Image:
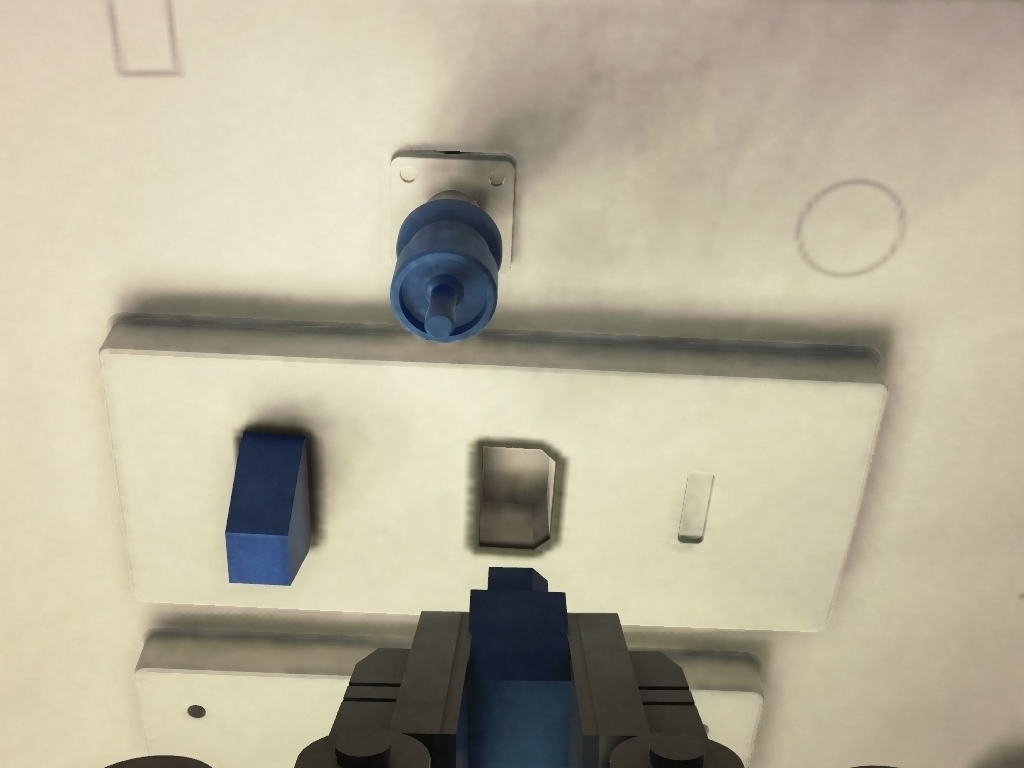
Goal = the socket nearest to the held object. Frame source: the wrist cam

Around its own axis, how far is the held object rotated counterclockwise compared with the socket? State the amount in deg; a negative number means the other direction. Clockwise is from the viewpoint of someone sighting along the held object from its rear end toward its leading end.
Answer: 3
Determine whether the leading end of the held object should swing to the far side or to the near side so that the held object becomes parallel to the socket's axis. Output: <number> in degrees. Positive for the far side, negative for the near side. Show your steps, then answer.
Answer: If it were straight, the held object would be seen about 44° from end-on
It's seen about 36° from end-on
Its rear end leans 44 - 36 = 8° to the near side, so its leading end points to the far side
Final answer: -8
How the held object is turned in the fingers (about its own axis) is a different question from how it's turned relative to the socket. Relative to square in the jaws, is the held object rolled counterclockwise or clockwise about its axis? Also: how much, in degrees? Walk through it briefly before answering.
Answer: Across its leading end, its midline runs from x=487, y=618 to x=546, y=619
Square in the fingers, that would run from x=487, y=618 to x=546, y=619
So it's rolled about 0°
Final answer: 0 deg
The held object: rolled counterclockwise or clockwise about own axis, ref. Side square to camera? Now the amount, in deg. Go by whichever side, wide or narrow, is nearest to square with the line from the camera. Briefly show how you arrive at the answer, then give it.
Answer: Across its leading end, its midline runs from x=487, y=618 to x=546, y=619
Square to the camera, that would run from x=487, y=618 to x=546, y=618
So it's rolled about 1° clockwise
Final answer: clockwise, 1 deg
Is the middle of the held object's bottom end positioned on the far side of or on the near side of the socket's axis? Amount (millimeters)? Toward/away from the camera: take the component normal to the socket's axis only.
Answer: near side, 3.5 mm
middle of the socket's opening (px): x=516, y=499
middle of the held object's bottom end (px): x=517, y=618
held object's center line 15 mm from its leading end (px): x=517, y=692
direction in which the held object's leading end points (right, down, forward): [0.00, -0.43, 0.90]
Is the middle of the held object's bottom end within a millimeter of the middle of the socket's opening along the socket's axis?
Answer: no
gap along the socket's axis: 30.3 mm
